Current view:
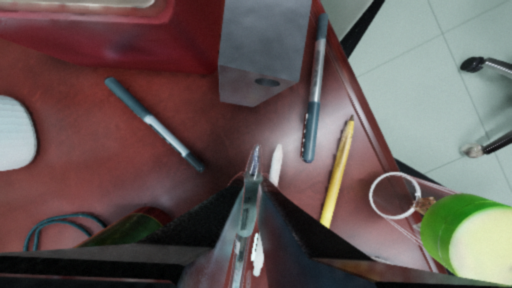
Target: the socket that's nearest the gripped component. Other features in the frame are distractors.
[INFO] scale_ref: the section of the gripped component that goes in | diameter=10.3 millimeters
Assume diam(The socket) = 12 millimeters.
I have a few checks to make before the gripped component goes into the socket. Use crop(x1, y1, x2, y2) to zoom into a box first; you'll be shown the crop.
crop(170, 70, 360, 260)
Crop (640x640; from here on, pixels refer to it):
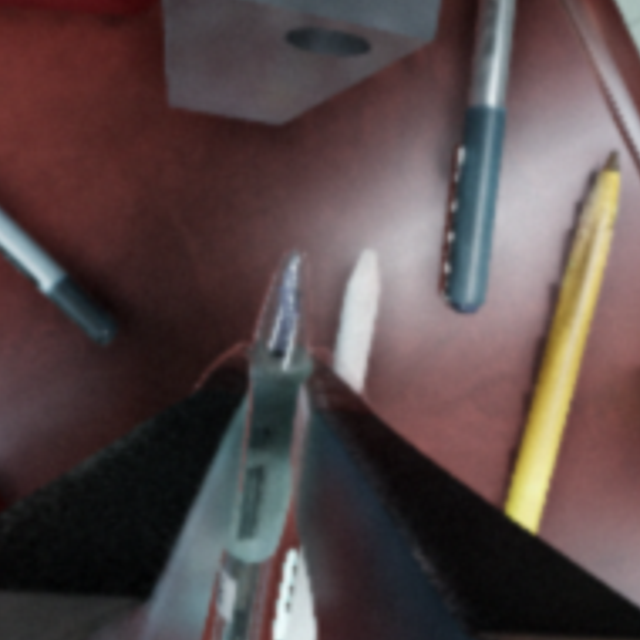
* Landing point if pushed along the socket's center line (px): (325, 42)
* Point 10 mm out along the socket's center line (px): (317, 116)
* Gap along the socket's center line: 29.2 mm
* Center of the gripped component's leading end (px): (295, 251)
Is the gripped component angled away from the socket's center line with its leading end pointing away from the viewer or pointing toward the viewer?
Toward
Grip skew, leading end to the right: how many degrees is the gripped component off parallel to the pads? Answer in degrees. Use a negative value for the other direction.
1
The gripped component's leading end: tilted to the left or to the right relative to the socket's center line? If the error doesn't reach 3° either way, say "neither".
neither
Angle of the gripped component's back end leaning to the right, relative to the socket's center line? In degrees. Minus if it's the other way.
-1
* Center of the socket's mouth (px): (327, 43)
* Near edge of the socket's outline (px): (329, 29)
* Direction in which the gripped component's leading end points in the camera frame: [0.14, -0.93, -0.35]
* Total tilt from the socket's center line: 16°
